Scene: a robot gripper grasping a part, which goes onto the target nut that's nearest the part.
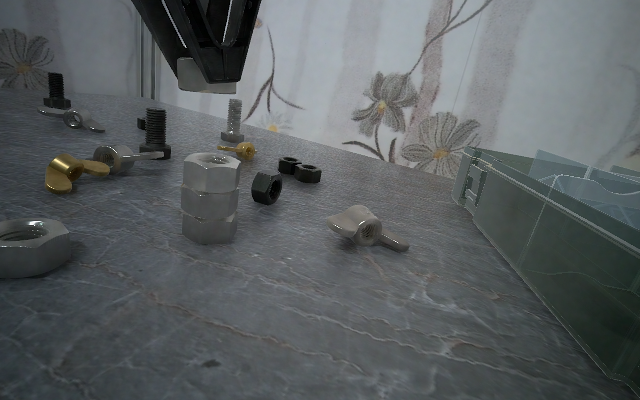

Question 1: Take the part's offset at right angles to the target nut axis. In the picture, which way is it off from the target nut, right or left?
left
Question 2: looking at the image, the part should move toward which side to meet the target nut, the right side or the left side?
the right side
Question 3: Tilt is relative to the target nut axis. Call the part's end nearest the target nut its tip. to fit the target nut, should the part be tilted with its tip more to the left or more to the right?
left
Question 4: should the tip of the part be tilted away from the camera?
yes
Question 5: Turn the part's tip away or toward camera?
away
